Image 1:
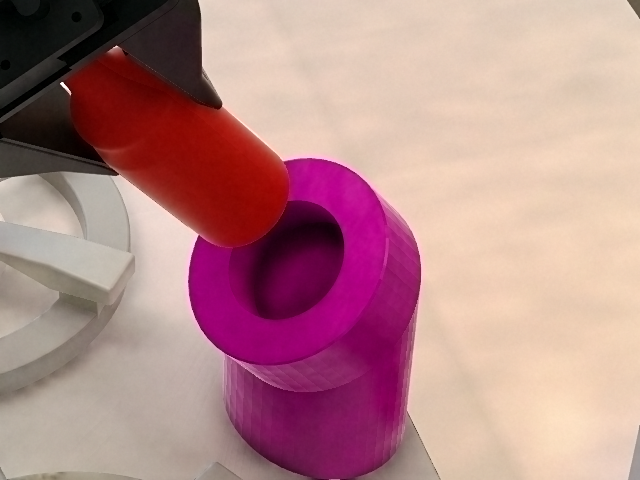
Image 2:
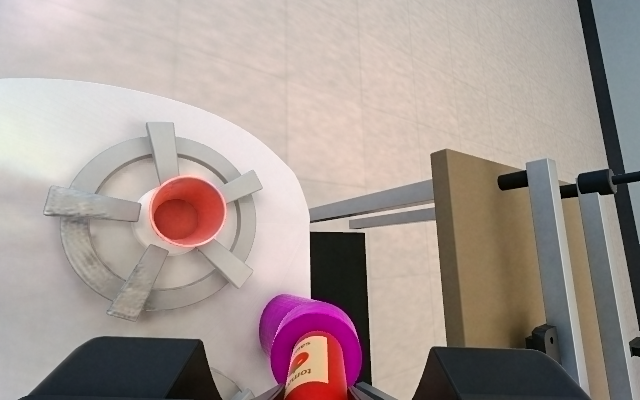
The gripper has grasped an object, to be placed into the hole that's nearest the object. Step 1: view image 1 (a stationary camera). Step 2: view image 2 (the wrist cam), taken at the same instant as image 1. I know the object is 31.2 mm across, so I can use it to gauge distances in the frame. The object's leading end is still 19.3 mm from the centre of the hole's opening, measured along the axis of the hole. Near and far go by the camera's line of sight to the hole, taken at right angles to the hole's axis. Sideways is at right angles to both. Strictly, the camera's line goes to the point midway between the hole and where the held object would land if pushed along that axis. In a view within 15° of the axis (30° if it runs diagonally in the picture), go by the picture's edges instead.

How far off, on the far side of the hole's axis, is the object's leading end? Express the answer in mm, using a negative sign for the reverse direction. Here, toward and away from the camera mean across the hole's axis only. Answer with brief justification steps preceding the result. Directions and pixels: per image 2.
Image 2: leading end at (317, 354), hole at (316, 358)
Image 1: leading end at (242, 197), hole at (285, 259)
Let g be the gap along the axis, d the offset away from image 2's camera, and s the offset to the right in image 2
s ≈ 1.0 mm
In image 2 it looks -2.2 mm out along the axis: 0.46 g + 0.89 d = -2.2
In image 1 it looks 20.3 mm out along the axis: 0.57 g - 0.77 d - 0.29 s = 20.3
Solving: g = 19.3 mm, d = -12.4 mm
Final answer: -12.4

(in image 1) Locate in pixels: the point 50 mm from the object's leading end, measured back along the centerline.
(153, 125)

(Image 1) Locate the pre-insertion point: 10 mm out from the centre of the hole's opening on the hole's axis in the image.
(269, 246)

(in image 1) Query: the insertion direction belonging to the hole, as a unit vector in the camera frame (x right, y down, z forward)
[0.43, 0.38, 0.82]

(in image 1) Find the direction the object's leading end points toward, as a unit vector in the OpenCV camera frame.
[0.44, 0.37, 0.82]

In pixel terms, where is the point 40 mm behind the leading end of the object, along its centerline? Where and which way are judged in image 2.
(316, 396)

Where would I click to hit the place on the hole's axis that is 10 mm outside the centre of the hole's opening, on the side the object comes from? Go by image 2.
(315, 366)

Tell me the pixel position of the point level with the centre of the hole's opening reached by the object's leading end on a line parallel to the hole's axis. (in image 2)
(317, 340)

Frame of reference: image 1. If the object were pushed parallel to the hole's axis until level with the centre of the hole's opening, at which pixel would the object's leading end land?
(273, 224)

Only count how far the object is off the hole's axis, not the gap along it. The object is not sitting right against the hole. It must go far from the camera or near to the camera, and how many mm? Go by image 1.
Near to the camera, by 11.3 mm.

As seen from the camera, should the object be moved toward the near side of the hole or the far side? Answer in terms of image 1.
near
